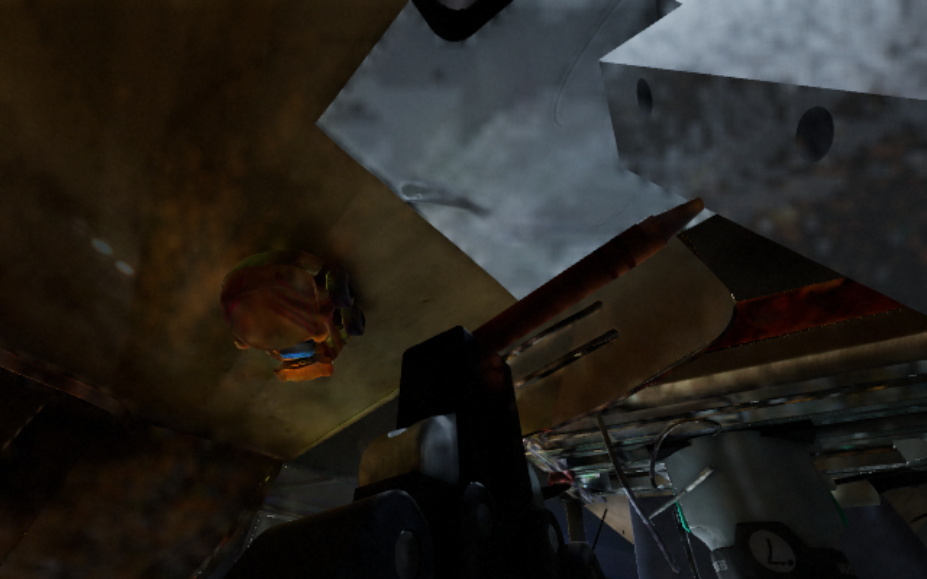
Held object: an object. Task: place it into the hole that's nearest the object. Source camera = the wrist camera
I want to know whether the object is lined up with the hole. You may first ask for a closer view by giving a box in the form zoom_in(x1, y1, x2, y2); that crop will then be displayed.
zoom_in(500, 0, 890, 390)
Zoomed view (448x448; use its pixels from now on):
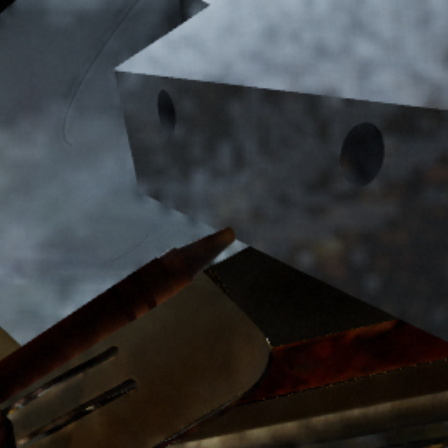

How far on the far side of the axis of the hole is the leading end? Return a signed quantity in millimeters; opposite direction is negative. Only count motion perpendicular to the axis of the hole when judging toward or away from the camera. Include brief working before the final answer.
Leading end at (232, 233), hole at (361, 156)
Gap along the axis ≈ 28.6 mm
Pushed straight in, it lands at (362, 154)
Its miss has a component of 1.8 px closer to the camera
Scale that way ≈ 4.9 px/mm
Offset = 1.8 / 4.9 = 0.4 mm
So: -0.4

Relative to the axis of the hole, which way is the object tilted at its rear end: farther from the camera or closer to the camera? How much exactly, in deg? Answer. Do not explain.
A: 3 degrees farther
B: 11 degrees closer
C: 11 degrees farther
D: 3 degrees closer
C

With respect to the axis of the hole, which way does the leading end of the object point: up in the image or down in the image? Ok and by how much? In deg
Up, 2 degrees

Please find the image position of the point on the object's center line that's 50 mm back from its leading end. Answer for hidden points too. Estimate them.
(29, 364)

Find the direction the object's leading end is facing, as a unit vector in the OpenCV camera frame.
[0.79, -0.56, -0.26]

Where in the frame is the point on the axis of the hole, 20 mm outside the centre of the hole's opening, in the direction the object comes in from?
(269, 211)

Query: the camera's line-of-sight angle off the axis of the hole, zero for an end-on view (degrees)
48 degrees

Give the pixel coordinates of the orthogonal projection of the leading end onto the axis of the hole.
(231, 234)
